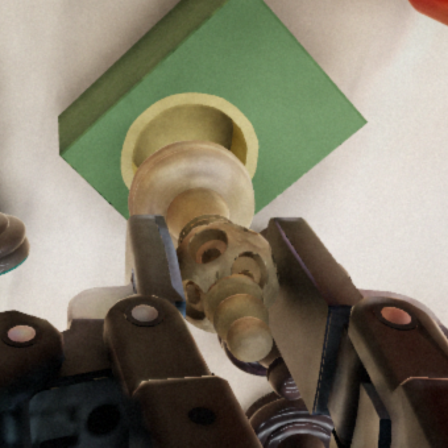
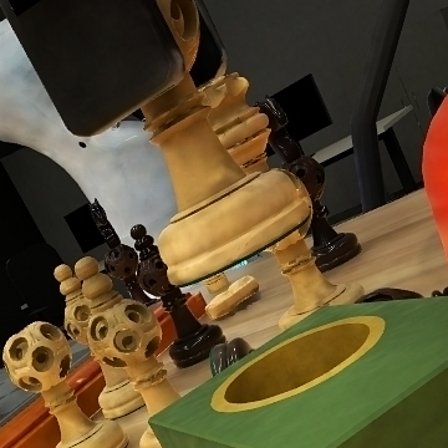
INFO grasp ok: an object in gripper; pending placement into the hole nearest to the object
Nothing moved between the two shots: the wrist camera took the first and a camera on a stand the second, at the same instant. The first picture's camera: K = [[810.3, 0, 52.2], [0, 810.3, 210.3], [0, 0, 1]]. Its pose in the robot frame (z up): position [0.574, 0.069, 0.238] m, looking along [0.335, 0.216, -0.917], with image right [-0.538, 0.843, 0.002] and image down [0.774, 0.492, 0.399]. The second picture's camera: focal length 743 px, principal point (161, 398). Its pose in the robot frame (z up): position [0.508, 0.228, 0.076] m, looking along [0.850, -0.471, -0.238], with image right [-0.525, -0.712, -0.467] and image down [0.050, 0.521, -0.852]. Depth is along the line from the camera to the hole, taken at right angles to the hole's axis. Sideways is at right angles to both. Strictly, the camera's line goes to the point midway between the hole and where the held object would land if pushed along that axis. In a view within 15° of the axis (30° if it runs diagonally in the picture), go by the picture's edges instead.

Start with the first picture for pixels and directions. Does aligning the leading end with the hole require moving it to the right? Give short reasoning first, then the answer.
Leading end at (189, 196), hole at (189, 158)
Gap along the axis ≈ 23.1 mm
Pushed straight in, it lands at (175, 162)
Its miss has a component of 14.4 px to the left
Scale that way ≈ 3.83 px/mm
Offset = 14.4 / 3.83 = 3.8 mm
Final answer: yes
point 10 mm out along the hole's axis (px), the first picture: (195, 172)
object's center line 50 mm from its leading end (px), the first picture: (231, 302)
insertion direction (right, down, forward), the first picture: [0.00, -0.40, 0.92]
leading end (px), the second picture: (241, 251)
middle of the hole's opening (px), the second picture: (294, 362)
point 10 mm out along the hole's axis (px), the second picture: (272, 316)
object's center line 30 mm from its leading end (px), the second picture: (167, 102)
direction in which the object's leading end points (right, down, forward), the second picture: [0.47, 0.85, 0.23]
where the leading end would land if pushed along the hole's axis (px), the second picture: (292, 357)
